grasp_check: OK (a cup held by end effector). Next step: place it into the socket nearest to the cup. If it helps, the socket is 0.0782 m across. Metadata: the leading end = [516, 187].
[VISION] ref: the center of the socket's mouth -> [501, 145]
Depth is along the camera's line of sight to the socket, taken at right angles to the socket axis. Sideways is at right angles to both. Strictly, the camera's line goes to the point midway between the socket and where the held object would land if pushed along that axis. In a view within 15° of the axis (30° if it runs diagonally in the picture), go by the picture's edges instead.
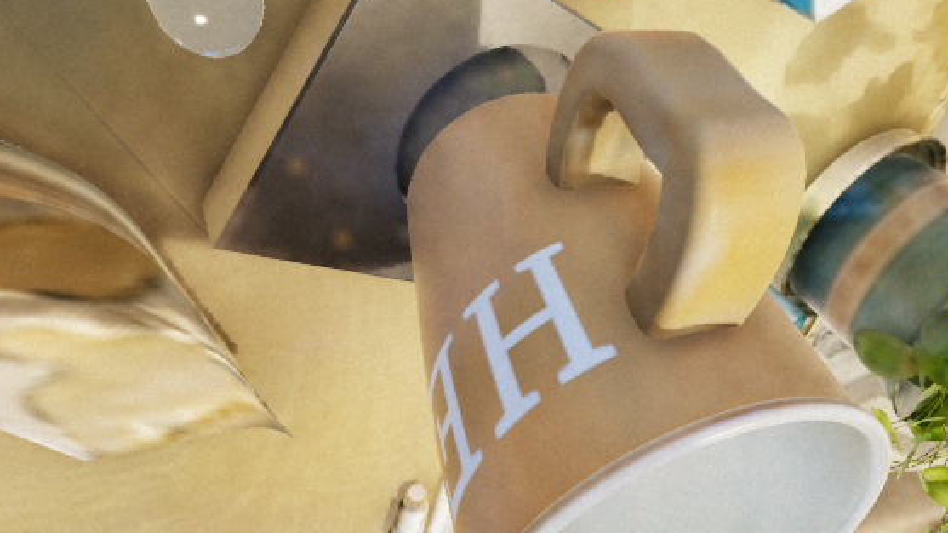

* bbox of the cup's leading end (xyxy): [407, 91, 616, 269]
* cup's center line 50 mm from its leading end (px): [565, 288]
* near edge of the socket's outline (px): [442, 75]
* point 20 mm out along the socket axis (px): [527, 176]
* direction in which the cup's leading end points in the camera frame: [-0.32, -0.55, 0.77]
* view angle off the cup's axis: 40°
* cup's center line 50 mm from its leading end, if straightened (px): [596, 282]
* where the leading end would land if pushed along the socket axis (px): [494, 159]
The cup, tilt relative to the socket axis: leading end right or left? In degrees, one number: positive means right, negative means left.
9
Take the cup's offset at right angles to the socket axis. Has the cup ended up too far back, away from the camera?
Yes
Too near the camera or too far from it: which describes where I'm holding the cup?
Too far from it.
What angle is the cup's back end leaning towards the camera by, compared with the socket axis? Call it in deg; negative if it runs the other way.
8
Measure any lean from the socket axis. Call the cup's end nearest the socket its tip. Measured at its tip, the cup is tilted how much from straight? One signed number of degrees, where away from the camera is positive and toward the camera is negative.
+8°
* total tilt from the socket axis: 12°
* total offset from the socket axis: 6.0 mm
